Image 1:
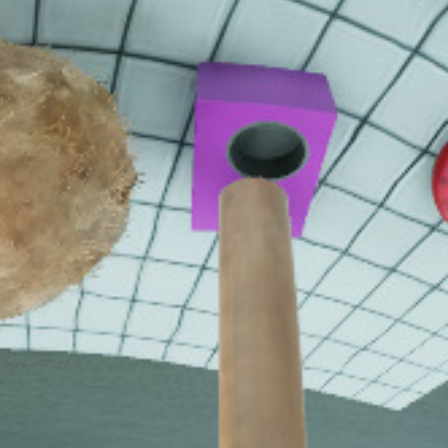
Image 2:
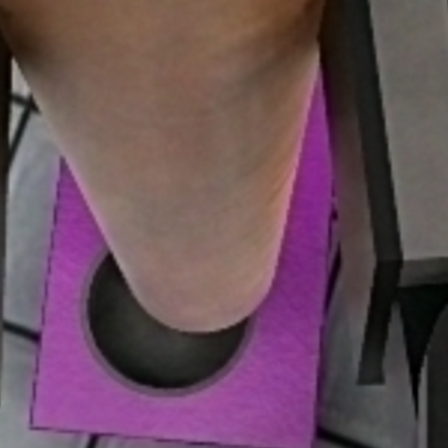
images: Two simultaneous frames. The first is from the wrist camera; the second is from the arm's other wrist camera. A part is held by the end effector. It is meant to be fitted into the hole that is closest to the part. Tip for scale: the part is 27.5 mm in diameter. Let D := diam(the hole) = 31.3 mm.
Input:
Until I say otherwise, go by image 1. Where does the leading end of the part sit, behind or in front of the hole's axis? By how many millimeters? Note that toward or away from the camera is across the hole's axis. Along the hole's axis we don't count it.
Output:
behind, 7 mm

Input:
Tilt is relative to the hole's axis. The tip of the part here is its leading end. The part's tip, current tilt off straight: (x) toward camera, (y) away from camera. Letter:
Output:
x

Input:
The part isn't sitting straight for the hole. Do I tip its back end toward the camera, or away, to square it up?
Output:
Toward

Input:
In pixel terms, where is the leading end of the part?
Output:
(253, 199)

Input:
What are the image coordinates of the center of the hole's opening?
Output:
(267, 152)

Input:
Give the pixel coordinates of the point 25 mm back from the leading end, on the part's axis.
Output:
(255, 243)

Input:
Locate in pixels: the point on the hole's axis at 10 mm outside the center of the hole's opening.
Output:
(268, 166)

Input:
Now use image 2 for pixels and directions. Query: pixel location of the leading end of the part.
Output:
(200, 255)

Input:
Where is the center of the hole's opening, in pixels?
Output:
(168, 306)

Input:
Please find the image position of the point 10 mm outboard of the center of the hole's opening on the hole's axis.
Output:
(166, 303)

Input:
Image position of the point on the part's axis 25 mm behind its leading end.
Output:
(197, 235)

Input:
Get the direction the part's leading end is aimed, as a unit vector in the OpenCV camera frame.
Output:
[-0.03, 0.29, 0.96]

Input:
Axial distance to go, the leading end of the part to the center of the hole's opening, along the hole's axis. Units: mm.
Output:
24 mm

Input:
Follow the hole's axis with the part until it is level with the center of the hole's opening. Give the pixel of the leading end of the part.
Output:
(202, 264)

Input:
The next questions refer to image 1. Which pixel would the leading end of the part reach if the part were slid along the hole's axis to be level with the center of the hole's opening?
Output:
(251, 166)

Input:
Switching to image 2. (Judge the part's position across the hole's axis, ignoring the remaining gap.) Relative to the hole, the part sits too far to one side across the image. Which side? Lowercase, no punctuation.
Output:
right

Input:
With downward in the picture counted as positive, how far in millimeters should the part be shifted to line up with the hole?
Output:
+8 mm

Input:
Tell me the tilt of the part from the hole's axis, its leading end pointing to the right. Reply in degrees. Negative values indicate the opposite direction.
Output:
0
